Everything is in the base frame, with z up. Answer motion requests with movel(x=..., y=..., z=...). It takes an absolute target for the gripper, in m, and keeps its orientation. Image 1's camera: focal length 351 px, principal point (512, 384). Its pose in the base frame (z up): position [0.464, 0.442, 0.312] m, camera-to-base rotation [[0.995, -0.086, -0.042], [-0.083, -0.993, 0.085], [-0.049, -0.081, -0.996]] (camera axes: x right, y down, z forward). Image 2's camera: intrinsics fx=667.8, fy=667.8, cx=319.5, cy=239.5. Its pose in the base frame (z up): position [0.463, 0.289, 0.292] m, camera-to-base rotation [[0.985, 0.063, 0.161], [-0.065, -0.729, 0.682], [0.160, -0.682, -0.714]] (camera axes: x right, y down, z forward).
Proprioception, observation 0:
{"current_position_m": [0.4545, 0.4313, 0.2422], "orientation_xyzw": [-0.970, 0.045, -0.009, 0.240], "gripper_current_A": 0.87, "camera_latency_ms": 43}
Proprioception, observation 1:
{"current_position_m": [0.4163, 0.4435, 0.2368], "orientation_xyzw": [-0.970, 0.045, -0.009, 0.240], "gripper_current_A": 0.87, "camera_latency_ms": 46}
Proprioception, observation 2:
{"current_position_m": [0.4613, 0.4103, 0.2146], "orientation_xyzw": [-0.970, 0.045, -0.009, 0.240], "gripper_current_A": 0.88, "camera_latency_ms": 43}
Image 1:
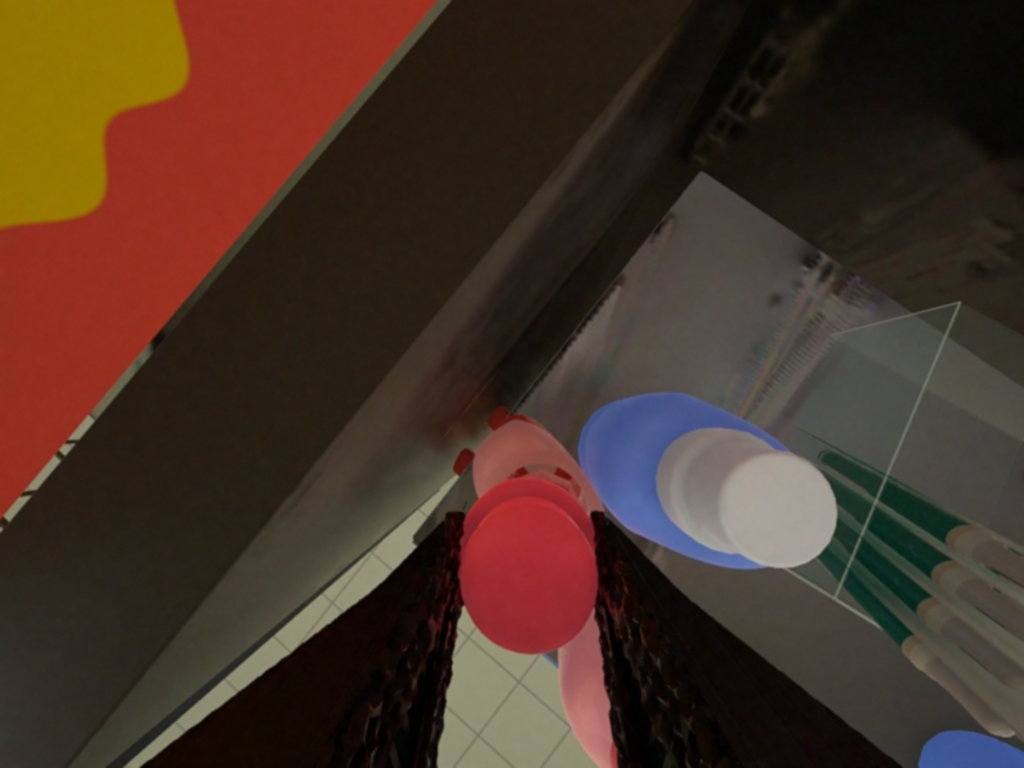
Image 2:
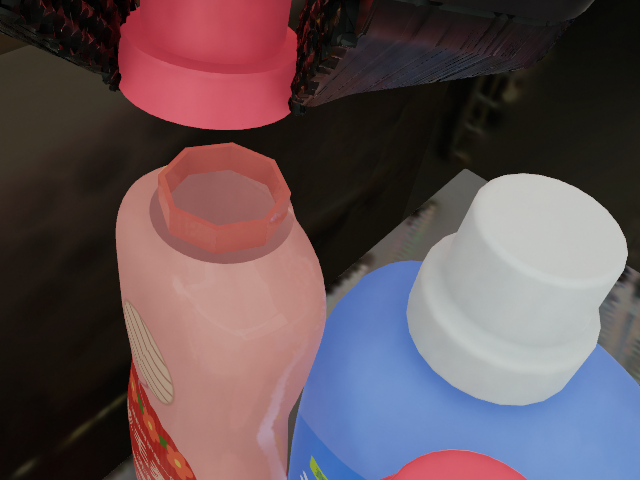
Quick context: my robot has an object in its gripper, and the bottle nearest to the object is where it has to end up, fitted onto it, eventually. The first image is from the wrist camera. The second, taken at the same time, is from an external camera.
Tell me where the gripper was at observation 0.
[0.4545, 0.4313, 0.2422]
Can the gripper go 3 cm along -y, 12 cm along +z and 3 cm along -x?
movel(x=0.4313, y=0.3803, z=0.3346)
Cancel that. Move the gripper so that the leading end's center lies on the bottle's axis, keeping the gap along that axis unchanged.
movel(x=0.4658, y=0.4098, z=0.2146)
